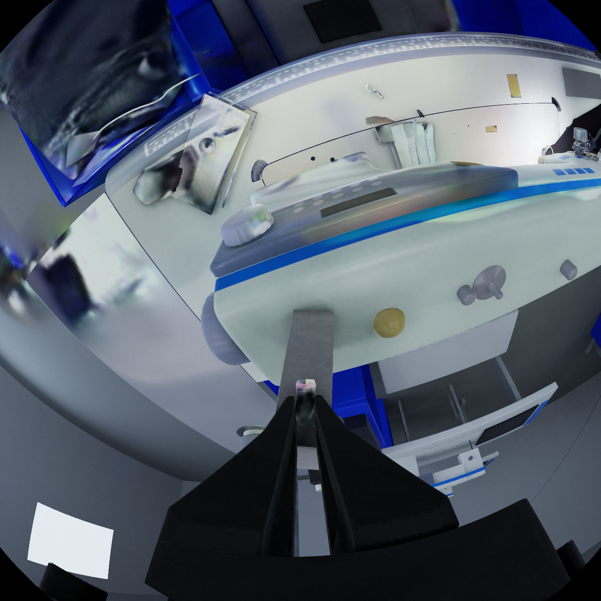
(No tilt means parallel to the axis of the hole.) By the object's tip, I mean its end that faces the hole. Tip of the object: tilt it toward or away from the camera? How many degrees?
Away, 3°
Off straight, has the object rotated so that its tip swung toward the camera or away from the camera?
Toward the camera
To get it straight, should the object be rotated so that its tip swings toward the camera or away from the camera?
Away from the camera
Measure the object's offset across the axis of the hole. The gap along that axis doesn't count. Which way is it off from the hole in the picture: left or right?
Left
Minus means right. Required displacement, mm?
-3.3 mm
